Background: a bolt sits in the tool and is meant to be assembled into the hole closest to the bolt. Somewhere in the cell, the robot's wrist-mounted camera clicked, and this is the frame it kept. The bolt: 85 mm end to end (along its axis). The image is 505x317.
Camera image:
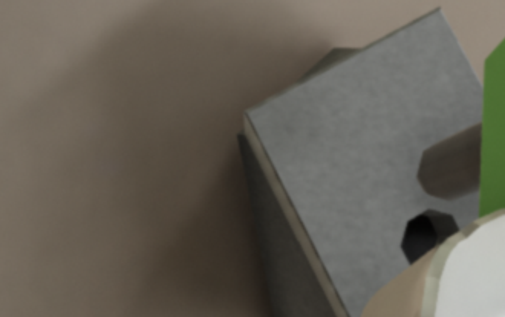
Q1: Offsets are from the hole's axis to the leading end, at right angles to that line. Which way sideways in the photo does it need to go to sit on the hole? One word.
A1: right
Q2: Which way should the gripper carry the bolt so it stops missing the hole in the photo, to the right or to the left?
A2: It should carry it to the right.
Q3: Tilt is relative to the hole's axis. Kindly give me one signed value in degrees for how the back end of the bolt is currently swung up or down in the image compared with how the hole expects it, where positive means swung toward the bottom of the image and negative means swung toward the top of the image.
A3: -6.9°
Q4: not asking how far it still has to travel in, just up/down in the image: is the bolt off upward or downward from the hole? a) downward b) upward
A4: b
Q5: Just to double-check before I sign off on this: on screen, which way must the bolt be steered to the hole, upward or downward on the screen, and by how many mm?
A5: Downward, 9 mm
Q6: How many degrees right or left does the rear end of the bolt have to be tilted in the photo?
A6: 13.9° left.
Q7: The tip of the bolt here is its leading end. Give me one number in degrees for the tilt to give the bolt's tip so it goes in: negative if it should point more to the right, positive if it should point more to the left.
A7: -13.9°
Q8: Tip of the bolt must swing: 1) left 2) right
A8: 2
